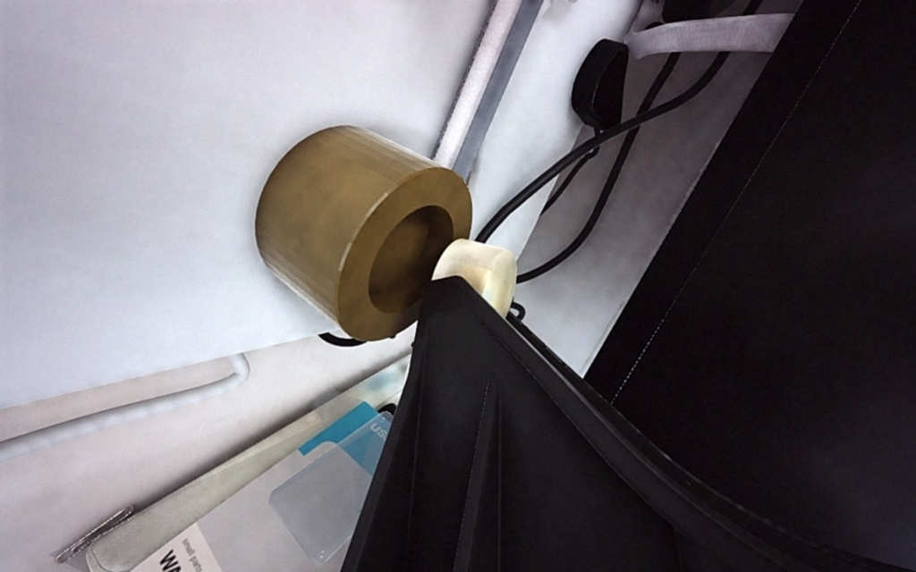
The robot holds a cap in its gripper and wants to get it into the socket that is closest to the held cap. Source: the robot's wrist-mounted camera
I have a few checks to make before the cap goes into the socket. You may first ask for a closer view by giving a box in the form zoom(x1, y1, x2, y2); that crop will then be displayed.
zoom(330, 180, 550, 400)
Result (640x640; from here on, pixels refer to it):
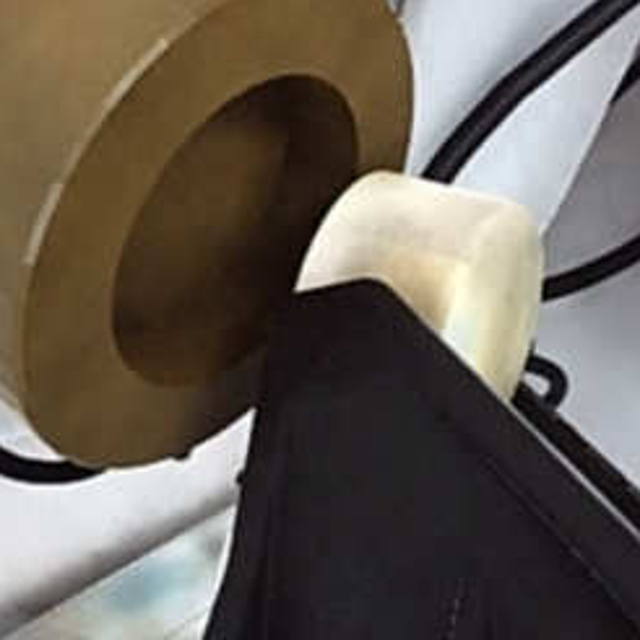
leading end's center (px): (354, 302)
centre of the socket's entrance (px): (245, 237)
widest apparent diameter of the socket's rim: 352 px
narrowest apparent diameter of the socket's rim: 187 px
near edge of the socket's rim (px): (154, 180)
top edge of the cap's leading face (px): (398, 178)
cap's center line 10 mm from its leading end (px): (435, 325)
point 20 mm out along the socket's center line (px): (402, 336)
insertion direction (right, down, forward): [-0.77, -0.48, 0.42]
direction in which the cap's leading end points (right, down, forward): [-0.88, -0.26, 0.41]
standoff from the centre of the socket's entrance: 5.4 mm
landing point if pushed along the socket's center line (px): (318, 279)
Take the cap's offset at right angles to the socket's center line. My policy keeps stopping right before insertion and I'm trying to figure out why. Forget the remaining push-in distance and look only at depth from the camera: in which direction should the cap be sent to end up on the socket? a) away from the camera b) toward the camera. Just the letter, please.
b
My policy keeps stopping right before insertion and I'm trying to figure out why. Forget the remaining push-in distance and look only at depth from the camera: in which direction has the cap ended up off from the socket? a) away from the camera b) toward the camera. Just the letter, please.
a
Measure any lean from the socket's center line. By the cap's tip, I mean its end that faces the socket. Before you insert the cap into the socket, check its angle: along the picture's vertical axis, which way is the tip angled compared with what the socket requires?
Down
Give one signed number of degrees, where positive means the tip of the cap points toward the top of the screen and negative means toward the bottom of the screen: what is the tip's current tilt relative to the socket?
-14
